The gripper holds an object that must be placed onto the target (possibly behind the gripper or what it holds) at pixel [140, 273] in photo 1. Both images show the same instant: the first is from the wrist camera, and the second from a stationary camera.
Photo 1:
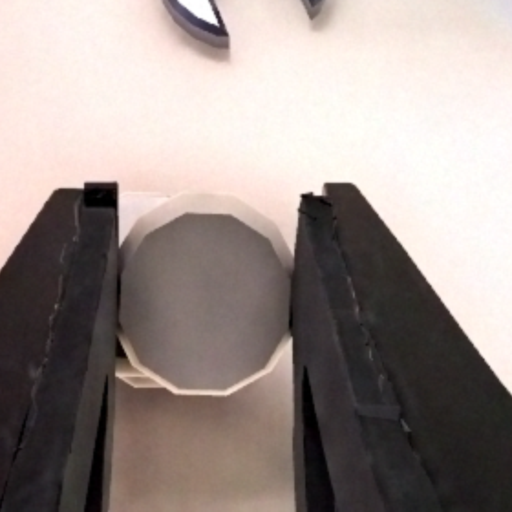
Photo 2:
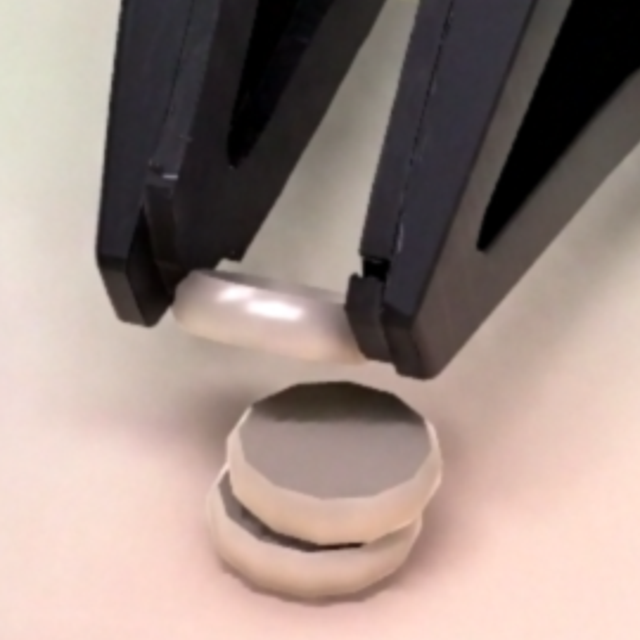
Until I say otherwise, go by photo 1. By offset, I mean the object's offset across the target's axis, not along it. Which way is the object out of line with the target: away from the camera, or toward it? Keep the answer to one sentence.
It is out of line toward the camera.
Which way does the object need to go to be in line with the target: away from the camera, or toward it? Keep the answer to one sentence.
It needs to go away from the camera.
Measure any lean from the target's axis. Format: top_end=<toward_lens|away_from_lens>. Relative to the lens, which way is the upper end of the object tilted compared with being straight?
top_end=toward_lens
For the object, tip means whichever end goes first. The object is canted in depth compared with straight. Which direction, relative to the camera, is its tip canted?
Away from the camera
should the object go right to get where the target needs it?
no
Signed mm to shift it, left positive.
5.5 mm
